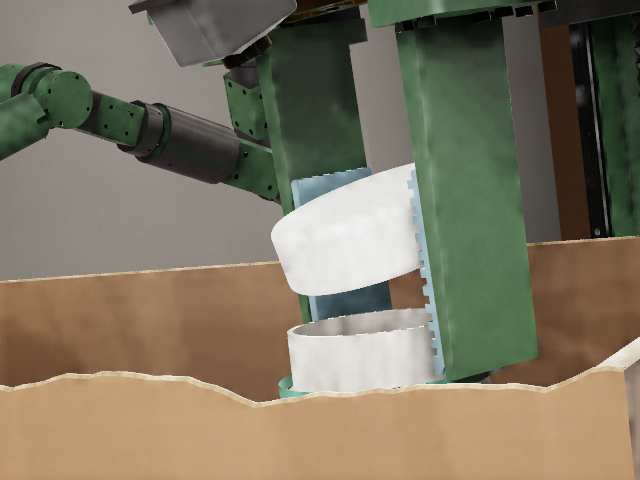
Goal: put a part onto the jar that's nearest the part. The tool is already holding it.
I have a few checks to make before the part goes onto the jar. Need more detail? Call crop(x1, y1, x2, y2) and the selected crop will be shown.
crop(290, 140, 630, 480)
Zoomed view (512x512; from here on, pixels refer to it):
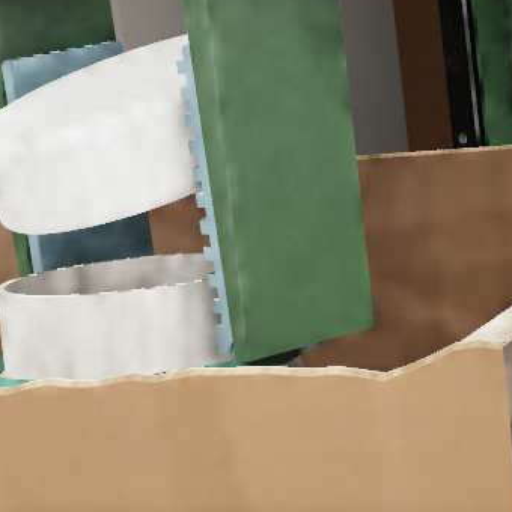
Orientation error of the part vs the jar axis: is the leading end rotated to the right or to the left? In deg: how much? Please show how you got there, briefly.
Leading end at (151, 172)
10 mm back along its center line: (129, 114)
If it were straight, that would be at (143, 110)
The difference has a component of 14.4 px to the left
At about 6.3 px/mm, that's 14.4 / 6.3 = 2.3 mm
Its rear end leans asin(2.3 / 10) = 13° that way, so its leading end points to the right
=> Right, 13 degrees
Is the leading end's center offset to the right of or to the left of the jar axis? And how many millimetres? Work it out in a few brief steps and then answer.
Leading end at (151, 172), jar at (130, 273)
Gap along the axis ≈ 15.2 mm
Pushed straight on, it lands at (161, 266)
Its miss has a component of 32.0 px to the right
Scale that way ≈ 6.3 px/mm
Offset = 32.0 / 6.3 = 5.1 mm
=> Right, 5.1 mm
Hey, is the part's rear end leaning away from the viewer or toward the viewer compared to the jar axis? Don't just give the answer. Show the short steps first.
If it were straight, the part would be seen about 86° from end-on
It's seen about 77° from end-on
Its rear end leans 86 - 77 = 9° toward the viewer, so its leading end points away from the viewer
=> Toward
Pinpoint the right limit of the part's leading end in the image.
(300, 119)
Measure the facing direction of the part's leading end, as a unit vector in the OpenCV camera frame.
[0.34, 0.92, 0.20]
